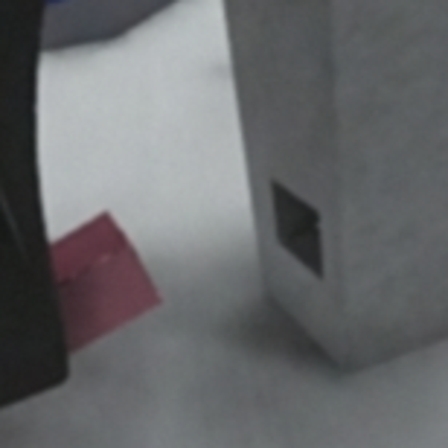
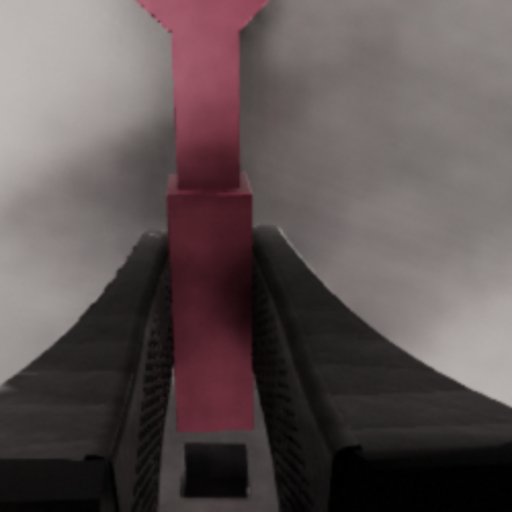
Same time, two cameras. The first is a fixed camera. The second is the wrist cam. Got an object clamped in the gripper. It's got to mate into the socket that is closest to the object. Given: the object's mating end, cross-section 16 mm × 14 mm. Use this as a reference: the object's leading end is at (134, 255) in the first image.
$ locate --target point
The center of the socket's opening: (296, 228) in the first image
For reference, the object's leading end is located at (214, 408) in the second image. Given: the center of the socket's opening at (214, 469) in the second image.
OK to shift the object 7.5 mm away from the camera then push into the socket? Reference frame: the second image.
Not yet. Tilt the object's tail end 10° toward the camera, pivoting on its leading end. Roll it 3° clockwise, as seen from its tail end. Then make that move, and push it straight in.

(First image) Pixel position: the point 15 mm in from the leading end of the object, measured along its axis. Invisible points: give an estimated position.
(63, 296)

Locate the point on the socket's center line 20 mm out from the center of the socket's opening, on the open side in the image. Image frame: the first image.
(193, 269)

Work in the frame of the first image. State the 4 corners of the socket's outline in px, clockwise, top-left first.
(270, 177), (319, 212), (324, 282), (277, 242)

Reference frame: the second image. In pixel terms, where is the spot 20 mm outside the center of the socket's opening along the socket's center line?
(213, 412)

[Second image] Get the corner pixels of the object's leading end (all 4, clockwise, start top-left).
(178, 388), (247, 386), (253, 431), (176, 433)

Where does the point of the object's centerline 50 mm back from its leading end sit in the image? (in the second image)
(208, 192)

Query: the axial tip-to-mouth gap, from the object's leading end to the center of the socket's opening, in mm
29.7 mm

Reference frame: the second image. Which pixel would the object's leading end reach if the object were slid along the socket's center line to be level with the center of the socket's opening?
(216, 498)

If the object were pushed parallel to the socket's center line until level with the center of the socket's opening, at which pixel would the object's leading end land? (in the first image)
(291, 191)
